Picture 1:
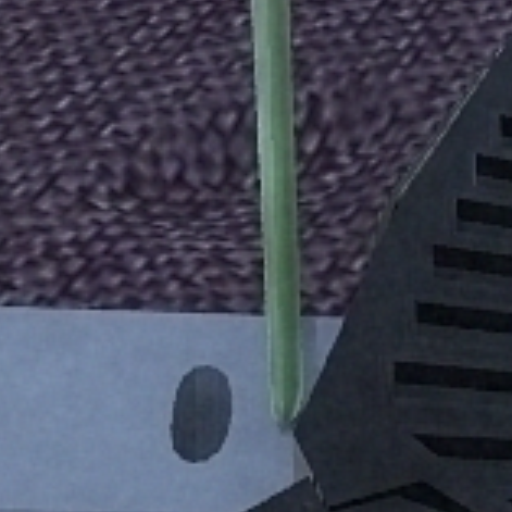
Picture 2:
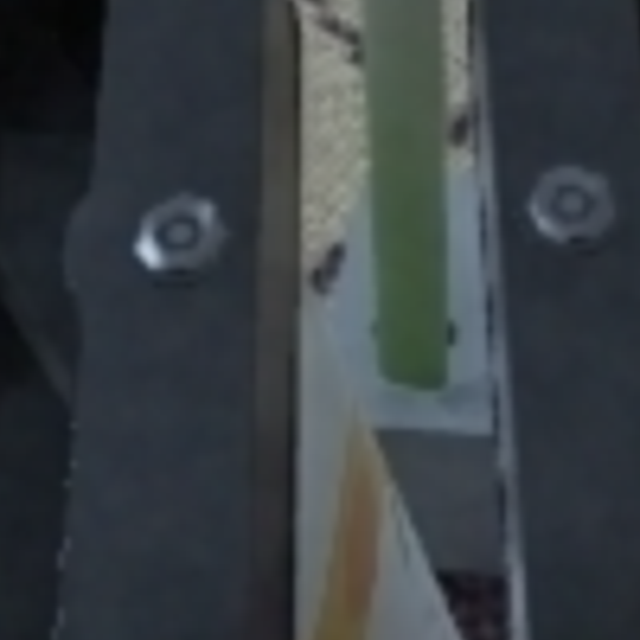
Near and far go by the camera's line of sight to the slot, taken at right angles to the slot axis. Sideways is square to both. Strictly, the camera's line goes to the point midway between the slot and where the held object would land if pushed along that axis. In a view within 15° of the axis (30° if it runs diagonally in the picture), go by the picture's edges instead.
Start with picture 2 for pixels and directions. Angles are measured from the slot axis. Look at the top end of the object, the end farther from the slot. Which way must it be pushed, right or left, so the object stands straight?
Left
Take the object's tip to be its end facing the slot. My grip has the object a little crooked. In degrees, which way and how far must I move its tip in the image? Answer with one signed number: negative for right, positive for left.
-11°
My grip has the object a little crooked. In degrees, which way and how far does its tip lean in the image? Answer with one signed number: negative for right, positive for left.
11°
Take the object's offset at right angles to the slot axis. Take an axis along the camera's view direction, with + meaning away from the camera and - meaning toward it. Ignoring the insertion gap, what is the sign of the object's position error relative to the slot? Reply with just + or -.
-
